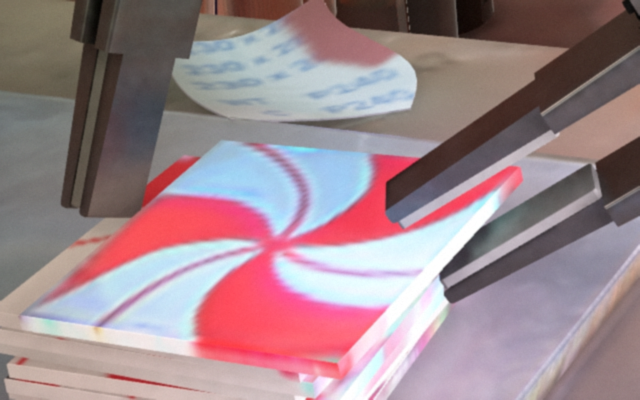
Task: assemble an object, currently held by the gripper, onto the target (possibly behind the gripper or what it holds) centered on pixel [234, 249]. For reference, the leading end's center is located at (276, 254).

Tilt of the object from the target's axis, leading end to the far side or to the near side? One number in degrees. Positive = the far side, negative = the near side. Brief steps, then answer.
If it were straight, the object would be seen about 62° from end-on
It's seen about 62° from end-on
Its rear end leans 62 - 62 = 0°
Answer: 0
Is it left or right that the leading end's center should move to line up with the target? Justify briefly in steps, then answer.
Leading end at (276, 254), target at (234, 249)
Gap along the axis ≈ 9.9 mm
Pushed straight on, it lands at (281, 286)
Its miss has a component of 40.3 px right
Scale that way ≈ 3.62 px/mm
Offset = 40.3 / 3.62 = 11.1 mm
Answer: left
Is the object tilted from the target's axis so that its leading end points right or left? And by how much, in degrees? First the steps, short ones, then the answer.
Leading end at (276, 254)
10 mm back along its center line: (268, 222)
If it were straight, that would be at (271, 221)
The difference has a component of 2.7 px left
At about 3.74 px/mm, that's 2.7 / 3.74 = 0.7 mm
Its rear end leans asin(0.7 / 10) = 4° that way, so its leading end points right
Answer: right, 4 deg
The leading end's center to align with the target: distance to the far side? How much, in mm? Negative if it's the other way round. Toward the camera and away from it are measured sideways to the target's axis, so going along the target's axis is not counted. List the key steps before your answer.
Leading end at (276, 254), target at (234, 249)
Gap along the axis ≈ 9.9 mm
Pushed straight on, it lands at (281, 286)
Its miss has a component of 43.6 px to the near side
Scale that way ≈ 1.7 px/mm
Offset = 43.6 / 1.7 = 25.6 mm
Answer: 25.6
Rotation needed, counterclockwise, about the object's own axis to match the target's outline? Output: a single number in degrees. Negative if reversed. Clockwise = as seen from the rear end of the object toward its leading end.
1
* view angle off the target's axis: 63 deg
